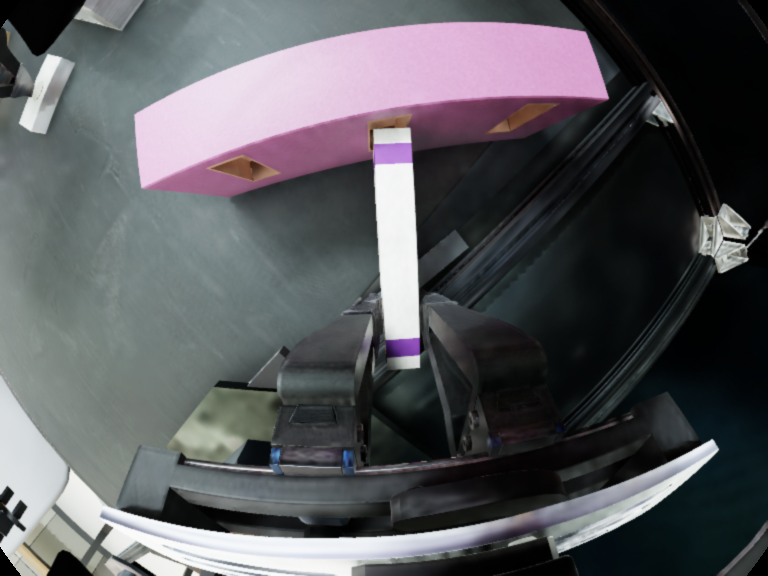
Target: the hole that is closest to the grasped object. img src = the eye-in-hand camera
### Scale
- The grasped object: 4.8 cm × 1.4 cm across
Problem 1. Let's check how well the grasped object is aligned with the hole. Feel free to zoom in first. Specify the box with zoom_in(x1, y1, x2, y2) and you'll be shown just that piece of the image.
zoom_in(160, 50, 510, 400)
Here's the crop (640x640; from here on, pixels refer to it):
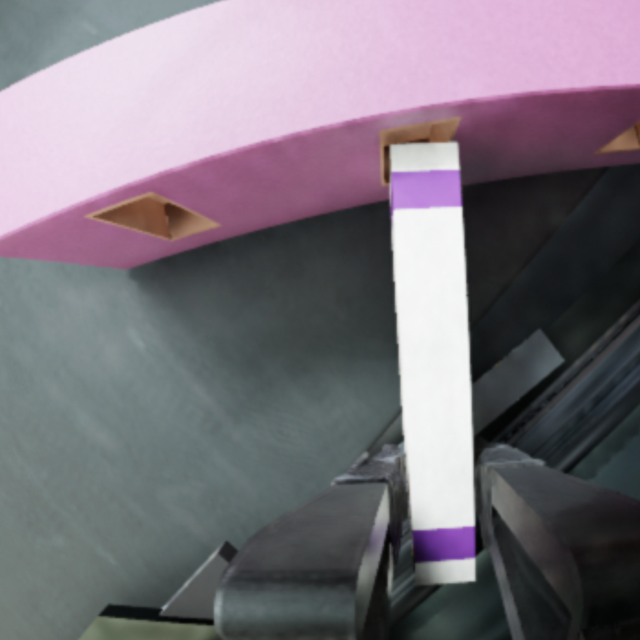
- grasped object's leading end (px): (418, 168)
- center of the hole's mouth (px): (414, 157)
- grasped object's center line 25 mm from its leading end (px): (423, 267)
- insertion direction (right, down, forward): [-0.21, -0.95, -0.22]
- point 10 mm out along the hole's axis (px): (423, 195)
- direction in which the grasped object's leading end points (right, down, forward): [-0.06, -0.97, -0.23]
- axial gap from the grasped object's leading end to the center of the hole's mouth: 2.3 mm
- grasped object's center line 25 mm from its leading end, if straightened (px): (439, 265)
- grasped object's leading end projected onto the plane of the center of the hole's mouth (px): (416, 159)
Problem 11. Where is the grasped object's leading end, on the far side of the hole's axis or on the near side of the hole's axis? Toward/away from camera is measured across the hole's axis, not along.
far side
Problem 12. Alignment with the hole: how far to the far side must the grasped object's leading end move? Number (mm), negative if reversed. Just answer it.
-2.8
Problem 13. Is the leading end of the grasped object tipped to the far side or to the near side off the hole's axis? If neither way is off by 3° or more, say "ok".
ok
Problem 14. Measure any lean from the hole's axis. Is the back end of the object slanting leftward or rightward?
It slants leftward.
